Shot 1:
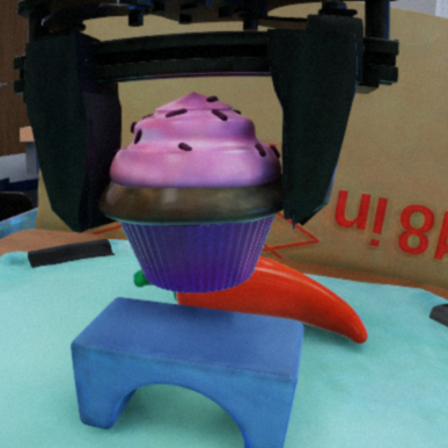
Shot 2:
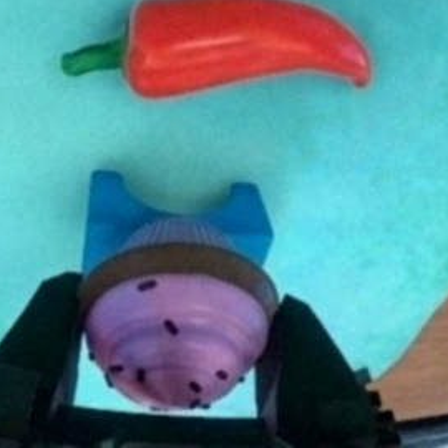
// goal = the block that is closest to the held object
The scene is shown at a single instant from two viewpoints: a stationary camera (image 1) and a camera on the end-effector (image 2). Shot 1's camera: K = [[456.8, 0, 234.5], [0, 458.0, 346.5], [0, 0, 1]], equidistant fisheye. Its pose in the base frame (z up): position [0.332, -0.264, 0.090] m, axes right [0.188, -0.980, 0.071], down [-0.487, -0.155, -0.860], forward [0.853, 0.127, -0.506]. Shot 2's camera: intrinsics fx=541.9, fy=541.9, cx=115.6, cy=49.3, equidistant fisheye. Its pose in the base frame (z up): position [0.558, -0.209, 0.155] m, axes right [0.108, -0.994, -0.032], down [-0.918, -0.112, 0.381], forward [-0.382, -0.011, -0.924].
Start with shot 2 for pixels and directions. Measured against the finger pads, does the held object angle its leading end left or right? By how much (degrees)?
0°
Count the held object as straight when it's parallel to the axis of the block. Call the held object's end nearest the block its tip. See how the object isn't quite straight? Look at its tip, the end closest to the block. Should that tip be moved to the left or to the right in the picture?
Left
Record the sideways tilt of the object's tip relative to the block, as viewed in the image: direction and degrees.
Right, 4°
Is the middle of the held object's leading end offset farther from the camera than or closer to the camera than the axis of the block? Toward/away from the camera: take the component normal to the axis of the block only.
Closer
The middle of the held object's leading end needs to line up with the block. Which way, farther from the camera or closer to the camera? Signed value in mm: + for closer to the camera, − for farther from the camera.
-14.7
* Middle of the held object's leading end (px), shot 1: (199, 273)
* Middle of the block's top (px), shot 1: (193, 328)
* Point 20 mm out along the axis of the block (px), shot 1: (196, 256)
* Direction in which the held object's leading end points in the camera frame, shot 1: [0.00, 0.86, 0.51]
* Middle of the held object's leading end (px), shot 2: (178, 254)
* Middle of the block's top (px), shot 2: (177, 266)
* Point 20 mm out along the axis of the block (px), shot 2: (180, 313)
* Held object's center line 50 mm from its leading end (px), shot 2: (173, 404)
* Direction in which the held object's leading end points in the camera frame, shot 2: [0.11, -0.38, 0.92]
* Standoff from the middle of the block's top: 9.7 mm
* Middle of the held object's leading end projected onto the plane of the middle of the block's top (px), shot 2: (176, 232)
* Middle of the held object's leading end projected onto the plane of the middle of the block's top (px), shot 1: (198, 304)
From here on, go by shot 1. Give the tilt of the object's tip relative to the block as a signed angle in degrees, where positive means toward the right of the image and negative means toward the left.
+4°
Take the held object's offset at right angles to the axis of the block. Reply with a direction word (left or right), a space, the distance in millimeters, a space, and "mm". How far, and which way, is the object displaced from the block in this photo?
right 1.1 mm
